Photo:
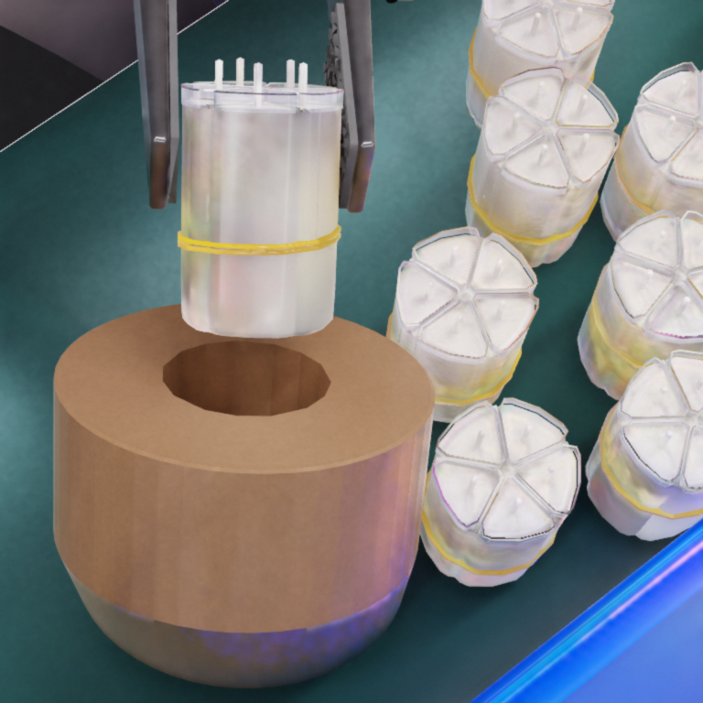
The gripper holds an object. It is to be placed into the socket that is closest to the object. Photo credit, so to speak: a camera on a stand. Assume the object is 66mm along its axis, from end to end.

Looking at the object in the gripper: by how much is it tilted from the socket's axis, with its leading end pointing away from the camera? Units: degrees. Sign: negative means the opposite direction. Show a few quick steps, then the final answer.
If it were straight, the object would be seen about 66° from end-on
It's seen about 78° from end-on
Its back end leans 78 - 66 = 12° further from the camera, so its leading end points nearer to the camera
Final answer: -12
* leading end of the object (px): (256, 323)
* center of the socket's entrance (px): (246, 376)
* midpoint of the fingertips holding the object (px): (260, 175)
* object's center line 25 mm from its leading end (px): (258, 225)
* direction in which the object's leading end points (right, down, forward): [-0.03, 0.97, 0.23]
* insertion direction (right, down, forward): [-0.08, 0.90, 0.43]
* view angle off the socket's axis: 64°
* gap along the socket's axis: 15.4 mm
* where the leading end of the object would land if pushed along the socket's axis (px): (253, 377)
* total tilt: 12°
